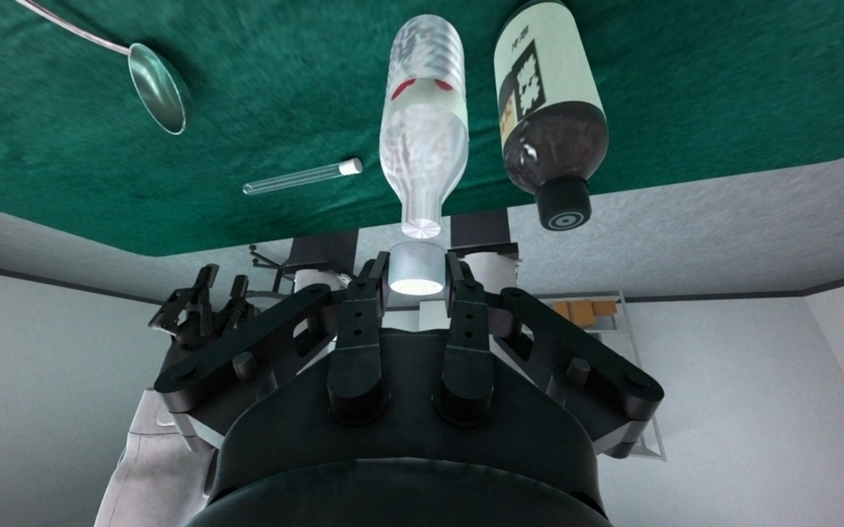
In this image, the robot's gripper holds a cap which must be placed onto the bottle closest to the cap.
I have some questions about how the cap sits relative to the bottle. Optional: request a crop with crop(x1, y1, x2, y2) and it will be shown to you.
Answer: crop(360, 160, 510, 310)
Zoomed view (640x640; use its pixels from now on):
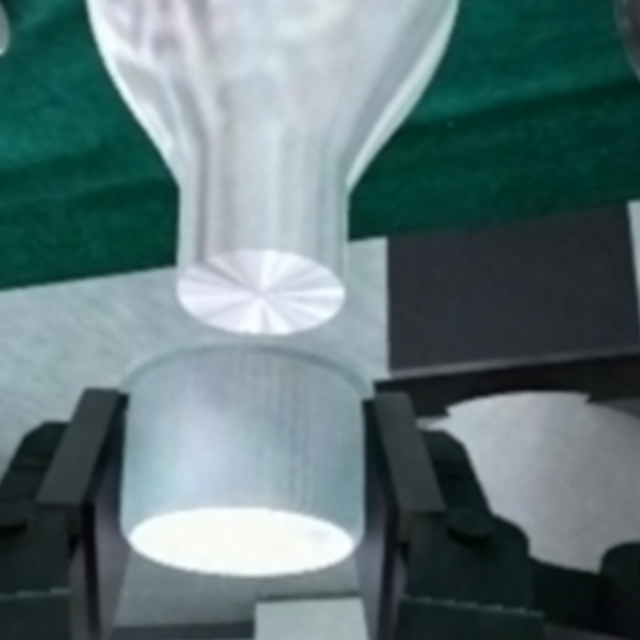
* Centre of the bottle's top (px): (260, 296)
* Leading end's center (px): (246, 391)
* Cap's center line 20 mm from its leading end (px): (242, 529)
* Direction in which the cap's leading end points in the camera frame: [0.02, -0.92, 0.38]
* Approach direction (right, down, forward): [0.03, -0.93, 0.37]
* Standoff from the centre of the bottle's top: 22 mm
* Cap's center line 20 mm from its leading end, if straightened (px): (241, 529)

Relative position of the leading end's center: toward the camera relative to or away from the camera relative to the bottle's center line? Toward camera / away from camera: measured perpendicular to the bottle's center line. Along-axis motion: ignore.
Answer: Toward

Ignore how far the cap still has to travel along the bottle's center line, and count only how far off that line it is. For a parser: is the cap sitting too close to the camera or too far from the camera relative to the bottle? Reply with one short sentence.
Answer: It is too close to the camera.

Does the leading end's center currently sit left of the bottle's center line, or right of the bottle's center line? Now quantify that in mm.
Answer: Left, 2 mm

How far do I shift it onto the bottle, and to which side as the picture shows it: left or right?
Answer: 2 mm to the right
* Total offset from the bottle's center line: 13 mm
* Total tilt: 0.7 degrees
